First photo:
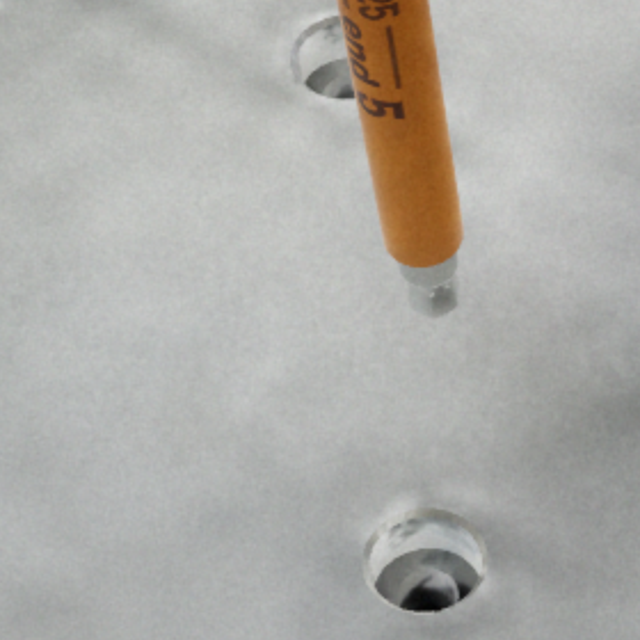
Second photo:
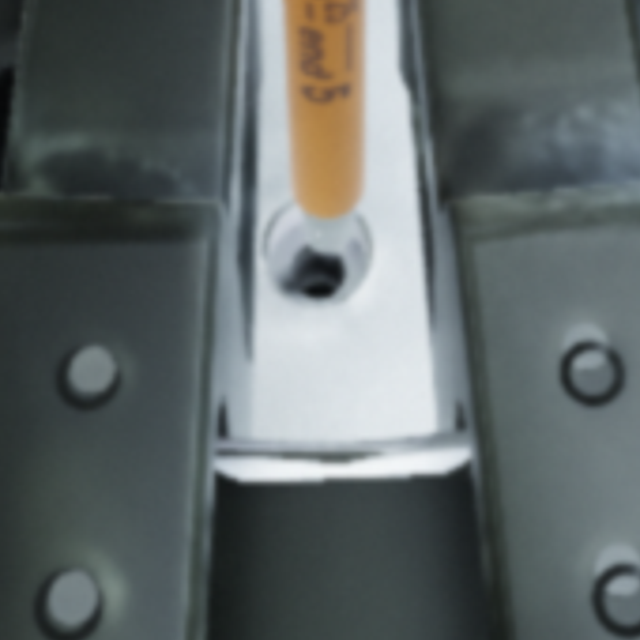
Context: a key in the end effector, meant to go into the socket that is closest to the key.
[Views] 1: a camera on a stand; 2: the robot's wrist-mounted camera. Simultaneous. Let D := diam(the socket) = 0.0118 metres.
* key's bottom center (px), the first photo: (435, 301)
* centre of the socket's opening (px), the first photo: (424, 560)
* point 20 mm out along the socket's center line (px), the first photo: (414, 448)
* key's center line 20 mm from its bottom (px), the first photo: (414, 181)
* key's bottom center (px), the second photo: (328, 235)
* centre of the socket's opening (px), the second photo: (316, 250)
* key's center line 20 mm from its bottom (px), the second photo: (326, 140)
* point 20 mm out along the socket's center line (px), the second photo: (313, 182)
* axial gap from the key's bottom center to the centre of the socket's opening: 31.0 mm
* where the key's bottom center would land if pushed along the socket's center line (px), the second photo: (333, 337)
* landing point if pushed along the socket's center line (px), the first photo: (448, 483)
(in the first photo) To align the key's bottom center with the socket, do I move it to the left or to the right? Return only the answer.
left
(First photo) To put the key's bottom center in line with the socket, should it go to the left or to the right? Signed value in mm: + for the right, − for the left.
-3.2
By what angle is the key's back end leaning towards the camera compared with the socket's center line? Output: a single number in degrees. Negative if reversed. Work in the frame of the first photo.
+4
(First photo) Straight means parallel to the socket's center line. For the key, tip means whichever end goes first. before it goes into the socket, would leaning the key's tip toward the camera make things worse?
no
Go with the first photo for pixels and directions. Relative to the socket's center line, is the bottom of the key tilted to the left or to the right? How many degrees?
right, 3°
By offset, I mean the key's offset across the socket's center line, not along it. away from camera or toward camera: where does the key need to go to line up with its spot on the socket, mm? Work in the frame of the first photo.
toward camera, 9.4 mm
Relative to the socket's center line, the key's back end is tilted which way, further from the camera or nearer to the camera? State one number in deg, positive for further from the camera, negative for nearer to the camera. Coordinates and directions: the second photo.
+5
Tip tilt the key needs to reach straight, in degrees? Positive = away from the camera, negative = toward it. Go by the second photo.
+5°
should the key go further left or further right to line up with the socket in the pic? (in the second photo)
further left
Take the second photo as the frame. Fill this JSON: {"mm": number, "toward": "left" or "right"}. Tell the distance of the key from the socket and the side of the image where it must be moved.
{"mm": 1.4, "toward": "left"}
